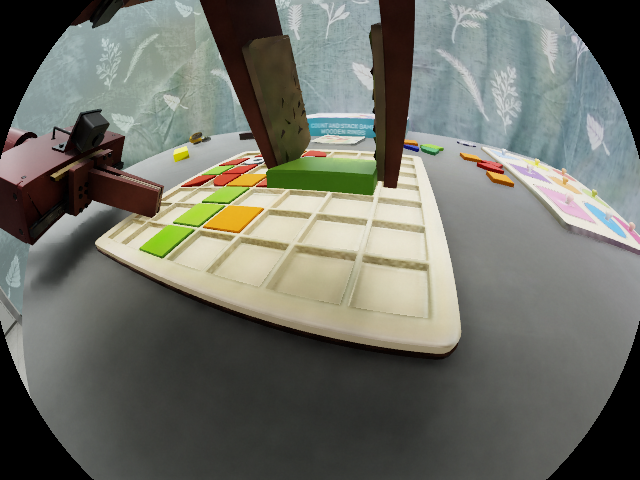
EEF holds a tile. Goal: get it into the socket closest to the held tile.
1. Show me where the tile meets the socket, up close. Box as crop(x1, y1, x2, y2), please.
crop(260, 150, 460, 350)
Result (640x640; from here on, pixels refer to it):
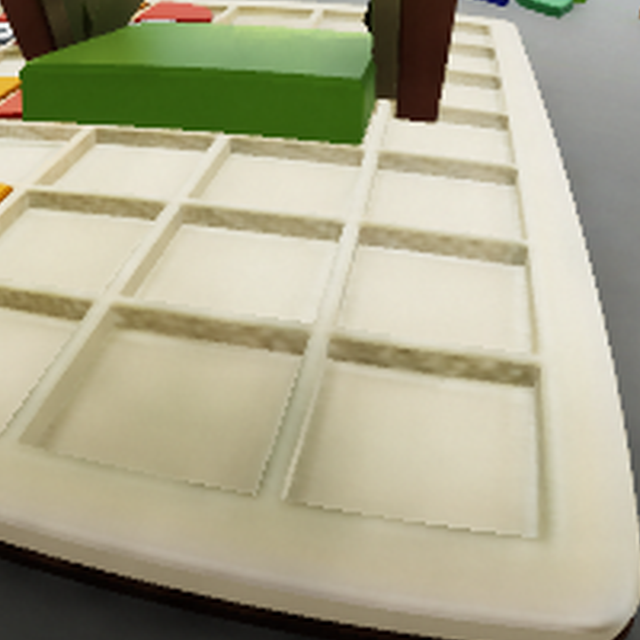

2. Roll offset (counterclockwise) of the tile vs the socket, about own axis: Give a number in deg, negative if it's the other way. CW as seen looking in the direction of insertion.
1.3

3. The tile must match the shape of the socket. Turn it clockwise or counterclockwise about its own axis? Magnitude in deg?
1.3 deg clockwise

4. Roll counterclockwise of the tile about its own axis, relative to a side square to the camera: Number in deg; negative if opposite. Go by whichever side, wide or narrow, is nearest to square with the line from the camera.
-14.9

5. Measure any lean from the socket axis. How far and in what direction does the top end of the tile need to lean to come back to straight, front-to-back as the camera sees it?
7.1° toward the camera

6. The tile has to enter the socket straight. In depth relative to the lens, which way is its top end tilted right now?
Away from the lens

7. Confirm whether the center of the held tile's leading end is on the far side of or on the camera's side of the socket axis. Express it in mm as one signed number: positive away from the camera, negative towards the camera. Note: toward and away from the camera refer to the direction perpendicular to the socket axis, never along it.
-0.8

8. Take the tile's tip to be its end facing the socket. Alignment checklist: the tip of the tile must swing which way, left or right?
right

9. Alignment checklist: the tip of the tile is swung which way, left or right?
left

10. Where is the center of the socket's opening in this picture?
(172, 386)

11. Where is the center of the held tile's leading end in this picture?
(225, 93)

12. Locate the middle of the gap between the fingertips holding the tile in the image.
(251, 22)

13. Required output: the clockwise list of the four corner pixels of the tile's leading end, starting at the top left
(19, 121), (140, 62), (383, 78), (361, 147)

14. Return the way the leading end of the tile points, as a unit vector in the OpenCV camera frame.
[0.01, 0.89, 0.46]

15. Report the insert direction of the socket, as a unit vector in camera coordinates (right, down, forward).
[0.05, 0.82, 0.57]

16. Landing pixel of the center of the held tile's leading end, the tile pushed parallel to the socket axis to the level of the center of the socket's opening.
(234, 387)

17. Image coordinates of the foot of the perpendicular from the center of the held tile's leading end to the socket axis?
(145, 95)
